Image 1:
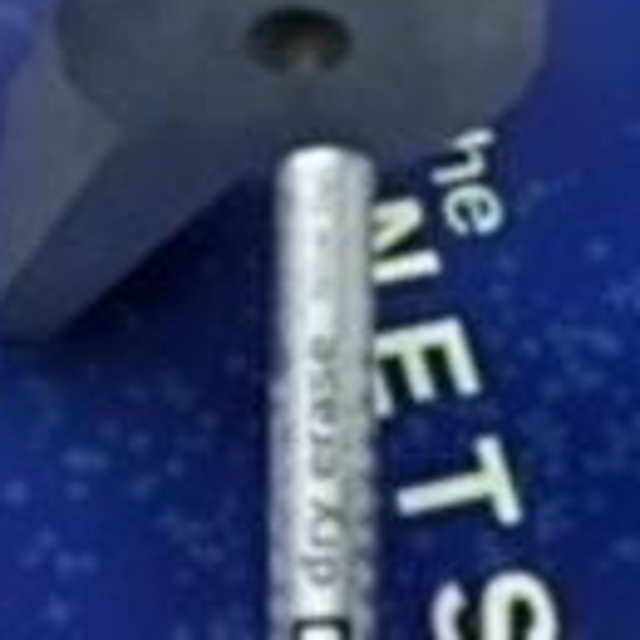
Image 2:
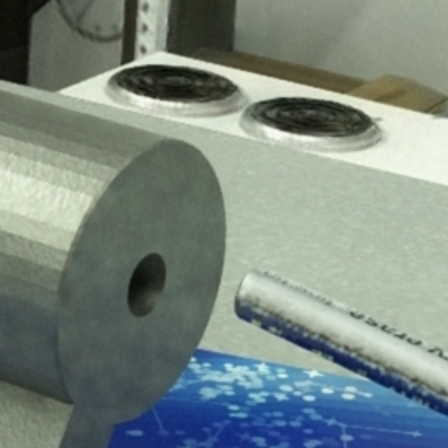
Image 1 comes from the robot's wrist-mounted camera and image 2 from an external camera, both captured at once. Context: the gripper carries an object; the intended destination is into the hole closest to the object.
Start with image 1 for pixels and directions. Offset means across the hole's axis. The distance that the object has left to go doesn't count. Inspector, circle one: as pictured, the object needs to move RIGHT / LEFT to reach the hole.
Left
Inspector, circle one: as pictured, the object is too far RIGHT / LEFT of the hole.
Right
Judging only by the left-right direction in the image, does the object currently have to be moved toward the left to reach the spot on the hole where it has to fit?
Yes
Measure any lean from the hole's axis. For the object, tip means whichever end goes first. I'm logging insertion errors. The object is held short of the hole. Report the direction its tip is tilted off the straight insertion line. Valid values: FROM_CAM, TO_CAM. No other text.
TO_CAM
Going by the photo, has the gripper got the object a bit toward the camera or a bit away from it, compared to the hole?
A bit toward the camera, 3.4 mm.
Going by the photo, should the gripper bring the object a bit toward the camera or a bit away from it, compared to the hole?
A bit away from the camera, 3.4 mm.
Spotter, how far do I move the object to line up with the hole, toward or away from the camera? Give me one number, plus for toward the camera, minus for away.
-3.4 mm
